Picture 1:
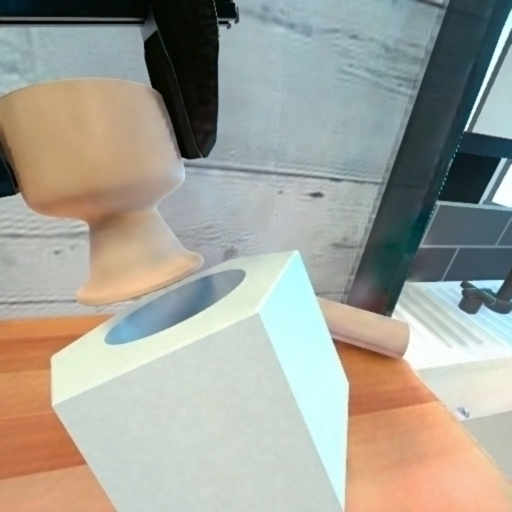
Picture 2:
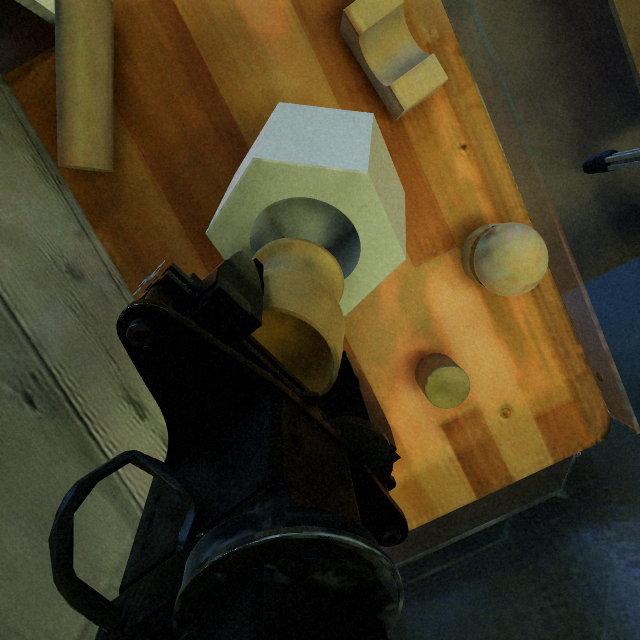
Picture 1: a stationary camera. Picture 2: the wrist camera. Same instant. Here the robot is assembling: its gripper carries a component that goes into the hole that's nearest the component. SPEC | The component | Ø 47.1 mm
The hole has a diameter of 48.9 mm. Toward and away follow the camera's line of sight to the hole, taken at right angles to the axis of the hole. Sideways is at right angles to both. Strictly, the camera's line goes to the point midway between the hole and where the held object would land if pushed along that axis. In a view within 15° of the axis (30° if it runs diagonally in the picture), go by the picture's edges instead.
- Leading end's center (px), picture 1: (145, 278)
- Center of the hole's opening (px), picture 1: (179, 300)
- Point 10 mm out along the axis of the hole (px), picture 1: (166, 274)
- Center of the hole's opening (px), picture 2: (304, 247)
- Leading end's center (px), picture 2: (295, 281)
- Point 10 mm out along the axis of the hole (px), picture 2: (301, 260)
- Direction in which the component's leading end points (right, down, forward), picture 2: [0.10, -0.56, 0.82]
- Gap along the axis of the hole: 10.6 mm
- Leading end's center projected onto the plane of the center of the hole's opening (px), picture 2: (299, 266)
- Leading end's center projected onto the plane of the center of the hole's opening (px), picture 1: (158, 304)

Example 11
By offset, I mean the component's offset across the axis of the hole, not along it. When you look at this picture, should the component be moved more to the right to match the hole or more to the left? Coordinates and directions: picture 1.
right

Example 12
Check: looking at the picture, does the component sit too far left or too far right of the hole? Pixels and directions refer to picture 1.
Too far left

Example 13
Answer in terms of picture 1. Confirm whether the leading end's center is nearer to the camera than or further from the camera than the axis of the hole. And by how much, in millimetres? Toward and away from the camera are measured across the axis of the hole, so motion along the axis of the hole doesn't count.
9.4 mm further

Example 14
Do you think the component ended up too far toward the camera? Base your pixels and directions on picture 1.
No

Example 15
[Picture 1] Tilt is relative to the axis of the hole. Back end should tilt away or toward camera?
away

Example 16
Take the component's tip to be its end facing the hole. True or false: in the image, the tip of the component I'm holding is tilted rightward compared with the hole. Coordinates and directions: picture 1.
False

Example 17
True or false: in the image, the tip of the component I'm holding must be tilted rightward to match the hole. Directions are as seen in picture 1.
True

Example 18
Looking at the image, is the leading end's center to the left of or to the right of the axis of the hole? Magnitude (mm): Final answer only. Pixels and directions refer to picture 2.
0.4 mm left
